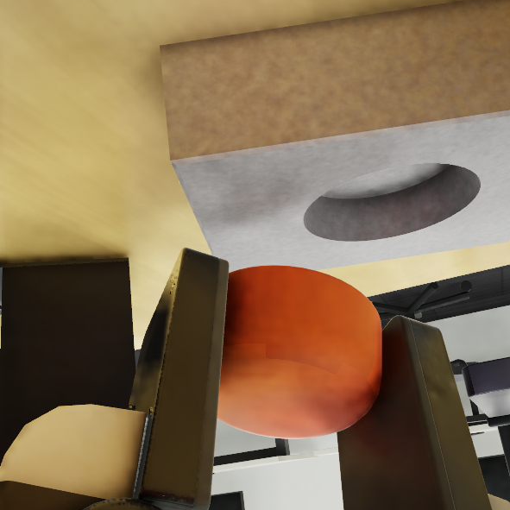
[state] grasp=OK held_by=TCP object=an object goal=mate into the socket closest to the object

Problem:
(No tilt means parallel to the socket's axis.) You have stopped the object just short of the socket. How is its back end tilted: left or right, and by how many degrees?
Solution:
Left, 10°
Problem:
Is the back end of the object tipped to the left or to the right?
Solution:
left
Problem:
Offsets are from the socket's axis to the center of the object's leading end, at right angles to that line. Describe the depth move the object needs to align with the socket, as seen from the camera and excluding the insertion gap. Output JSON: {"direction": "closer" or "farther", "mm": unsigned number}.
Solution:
{"direction": "farther", "mm": 8}
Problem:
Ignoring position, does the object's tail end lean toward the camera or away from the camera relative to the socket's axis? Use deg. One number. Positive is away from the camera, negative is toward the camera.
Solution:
-22
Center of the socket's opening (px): (390, 207)
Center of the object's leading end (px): (286, 321)
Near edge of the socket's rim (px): (392, 167)
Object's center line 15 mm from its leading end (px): (276, 409)
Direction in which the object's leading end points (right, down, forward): [0.11, -0.77, 0.62]
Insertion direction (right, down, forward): [-0.14, -0.93, 0.33]
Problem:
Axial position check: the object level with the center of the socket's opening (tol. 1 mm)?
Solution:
No
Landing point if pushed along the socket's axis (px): (270, 212)
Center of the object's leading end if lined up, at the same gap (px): (413, 310)
